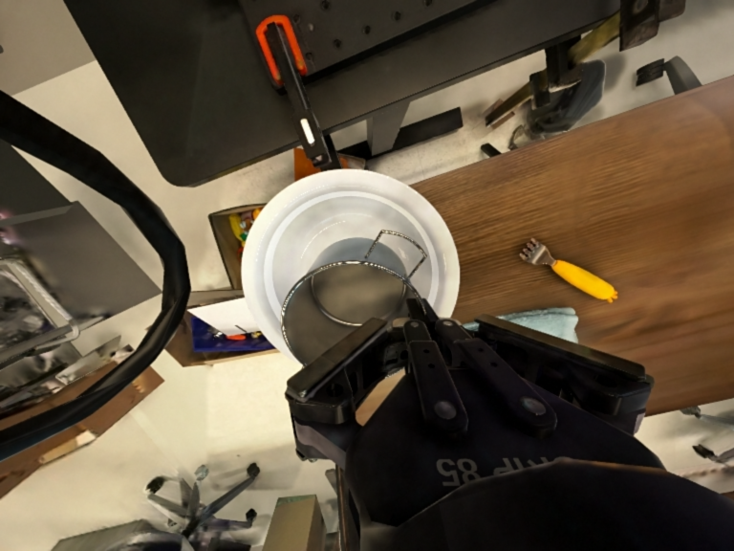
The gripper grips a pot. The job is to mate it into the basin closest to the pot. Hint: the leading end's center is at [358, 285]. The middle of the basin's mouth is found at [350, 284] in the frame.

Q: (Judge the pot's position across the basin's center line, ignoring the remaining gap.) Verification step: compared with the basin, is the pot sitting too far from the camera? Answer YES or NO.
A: NO

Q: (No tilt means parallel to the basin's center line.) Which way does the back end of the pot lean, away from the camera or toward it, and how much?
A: Away from the camera, 6 degrees.

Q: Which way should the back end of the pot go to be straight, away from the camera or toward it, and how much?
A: Toward the camera, 6 degrees.

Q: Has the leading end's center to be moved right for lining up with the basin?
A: no

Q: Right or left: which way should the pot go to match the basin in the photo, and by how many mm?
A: Left, 8.0 mm
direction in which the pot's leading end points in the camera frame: [0.01, -0.40, 0.92]
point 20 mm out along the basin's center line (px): [348, 292]

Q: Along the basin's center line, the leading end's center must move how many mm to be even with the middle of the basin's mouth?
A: Unclear from this far: roughly 6 to 29 mm. A closer look would settle it.
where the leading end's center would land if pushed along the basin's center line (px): [359, 281]
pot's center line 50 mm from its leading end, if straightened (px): [355, 309]
